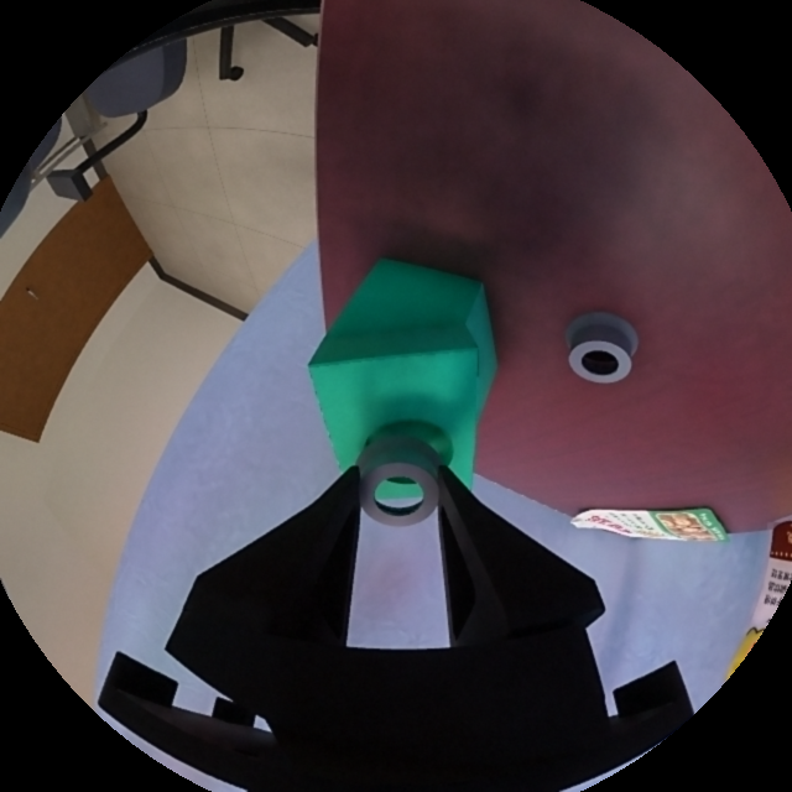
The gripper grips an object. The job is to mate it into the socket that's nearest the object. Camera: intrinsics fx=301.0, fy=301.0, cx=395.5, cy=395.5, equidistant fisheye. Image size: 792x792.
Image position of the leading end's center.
[399, 475]

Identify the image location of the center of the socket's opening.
[408, 454]

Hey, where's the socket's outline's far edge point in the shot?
[408, 484]

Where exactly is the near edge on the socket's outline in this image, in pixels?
[408, 418]

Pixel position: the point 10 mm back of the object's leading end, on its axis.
[398, 489]

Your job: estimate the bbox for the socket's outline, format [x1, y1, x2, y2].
[363, 418, 453, 484]

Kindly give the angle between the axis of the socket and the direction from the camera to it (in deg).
44

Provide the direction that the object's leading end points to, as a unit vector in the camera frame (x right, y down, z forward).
[0.02, -0.31, 0.95]

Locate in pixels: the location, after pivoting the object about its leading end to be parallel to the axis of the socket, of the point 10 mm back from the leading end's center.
[398, 494]

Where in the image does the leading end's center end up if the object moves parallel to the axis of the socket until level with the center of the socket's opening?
[399, 462]

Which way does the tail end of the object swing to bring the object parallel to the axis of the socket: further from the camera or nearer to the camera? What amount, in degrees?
15° further

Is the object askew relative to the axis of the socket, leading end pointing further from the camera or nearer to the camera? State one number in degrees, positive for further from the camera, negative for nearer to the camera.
15

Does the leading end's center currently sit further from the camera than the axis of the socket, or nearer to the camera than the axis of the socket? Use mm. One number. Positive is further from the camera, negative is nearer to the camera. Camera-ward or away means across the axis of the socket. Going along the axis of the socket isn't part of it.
4.6

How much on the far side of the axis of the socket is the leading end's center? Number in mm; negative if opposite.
4.6

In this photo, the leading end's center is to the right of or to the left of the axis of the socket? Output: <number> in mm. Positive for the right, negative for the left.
-4.0
